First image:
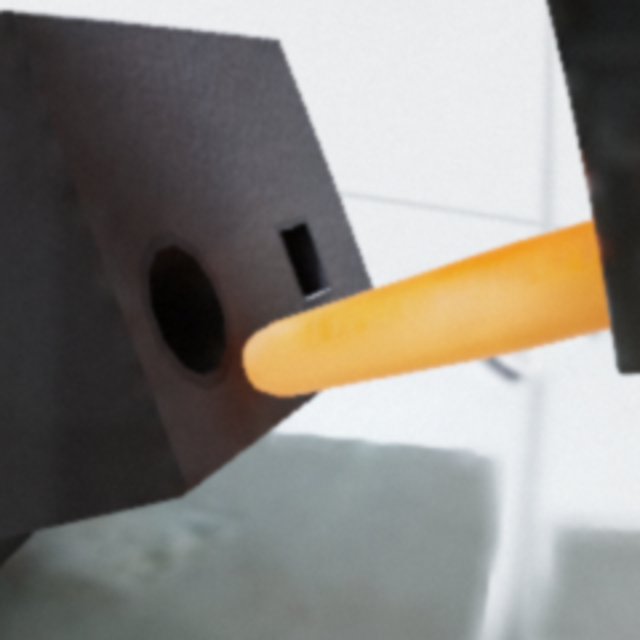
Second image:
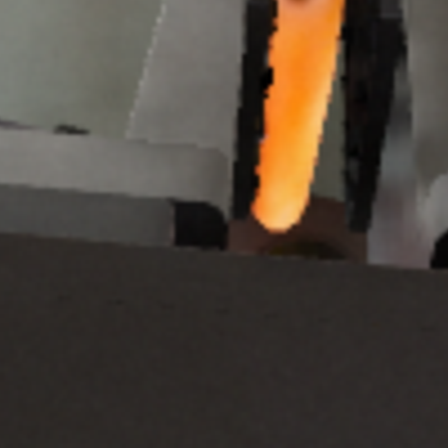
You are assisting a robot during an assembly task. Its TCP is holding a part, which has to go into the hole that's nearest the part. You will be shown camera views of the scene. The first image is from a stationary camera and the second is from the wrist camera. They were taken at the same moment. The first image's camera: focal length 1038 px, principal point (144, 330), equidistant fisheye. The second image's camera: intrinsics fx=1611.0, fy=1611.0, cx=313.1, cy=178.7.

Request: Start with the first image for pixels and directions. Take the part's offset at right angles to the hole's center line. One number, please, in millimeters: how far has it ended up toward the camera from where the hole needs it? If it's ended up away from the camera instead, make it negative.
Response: -6.6 mm
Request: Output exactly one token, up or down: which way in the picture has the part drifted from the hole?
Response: down
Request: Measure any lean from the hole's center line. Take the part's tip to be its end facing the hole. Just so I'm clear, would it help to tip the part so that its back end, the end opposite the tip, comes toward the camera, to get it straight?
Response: No
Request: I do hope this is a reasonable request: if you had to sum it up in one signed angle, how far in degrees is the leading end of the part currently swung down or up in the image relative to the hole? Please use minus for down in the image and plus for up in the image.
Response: +2°
